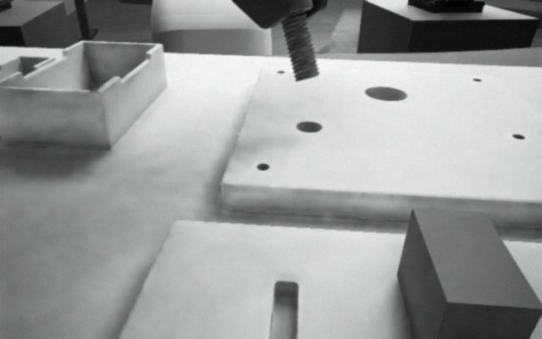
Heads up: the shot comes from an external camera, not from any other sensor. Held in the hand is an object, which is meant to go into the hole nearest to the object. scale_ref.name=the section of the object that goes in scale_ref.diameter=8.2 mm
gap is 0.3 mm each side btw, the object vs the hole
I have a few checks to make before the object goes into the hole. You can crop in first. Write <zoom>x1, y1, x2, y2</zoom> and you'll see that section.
<zoom>210, 0, 400, 190</zoom>
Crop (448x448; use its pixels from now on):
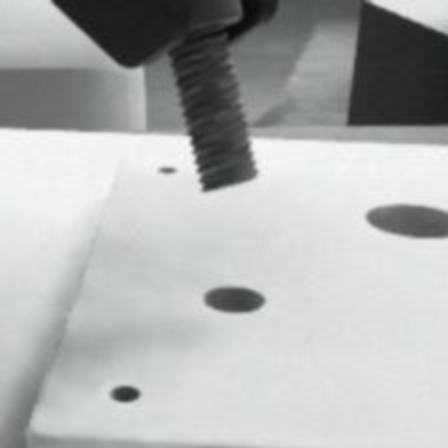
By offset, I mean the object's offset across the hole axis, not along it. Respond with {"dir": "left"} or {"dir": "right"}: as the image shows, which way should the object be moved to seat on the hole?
{"dir": "right"}
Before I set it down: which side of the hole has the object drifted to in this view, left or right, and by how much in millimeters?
Left, 1 millimeter
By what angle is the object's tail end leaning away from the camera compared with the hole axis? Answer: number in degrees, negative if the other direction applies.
+13.9
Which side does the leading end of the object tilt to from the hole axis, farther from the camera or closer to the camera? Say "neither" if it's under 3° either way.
closer
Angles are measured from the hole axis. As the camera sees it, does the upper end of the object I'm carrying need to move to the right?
Yes
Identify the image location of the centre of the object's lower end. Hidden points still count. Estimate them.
(231, 184)
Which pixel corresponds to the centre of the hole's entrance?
(234, 299)
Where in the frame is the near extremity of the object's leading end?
(228, 187)
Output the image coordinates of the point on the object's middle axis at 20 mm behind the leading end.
(194, 31)
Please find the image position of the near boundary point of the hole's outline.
(233, 312)
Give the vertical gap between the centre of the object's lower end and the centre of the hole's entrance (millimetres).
17 mm
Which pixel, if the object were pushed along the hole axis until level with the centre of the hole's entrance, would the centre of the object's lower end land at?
(223, 302)
